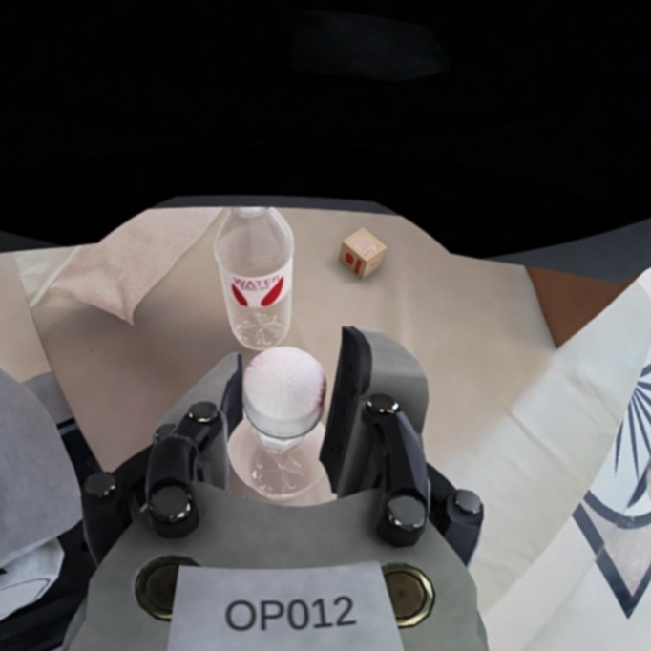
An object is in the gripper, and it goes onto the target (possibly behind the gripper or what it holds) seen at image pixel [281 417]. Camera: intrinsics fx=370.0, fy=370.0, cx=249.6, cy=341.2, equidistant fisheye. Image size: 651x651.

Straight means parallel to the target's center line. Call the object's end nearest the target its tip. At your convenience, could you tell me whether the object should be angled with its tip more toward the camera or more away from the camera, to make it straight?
Away
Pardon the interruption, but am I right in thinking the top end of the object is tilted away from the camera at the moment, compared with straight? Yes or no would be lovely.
Yes
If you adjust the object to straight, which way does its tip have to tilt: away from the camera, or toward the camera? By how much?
Away from the camera, 5.7 degrees
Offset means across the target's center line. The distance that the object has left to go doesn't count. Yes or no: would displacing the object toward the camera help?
No
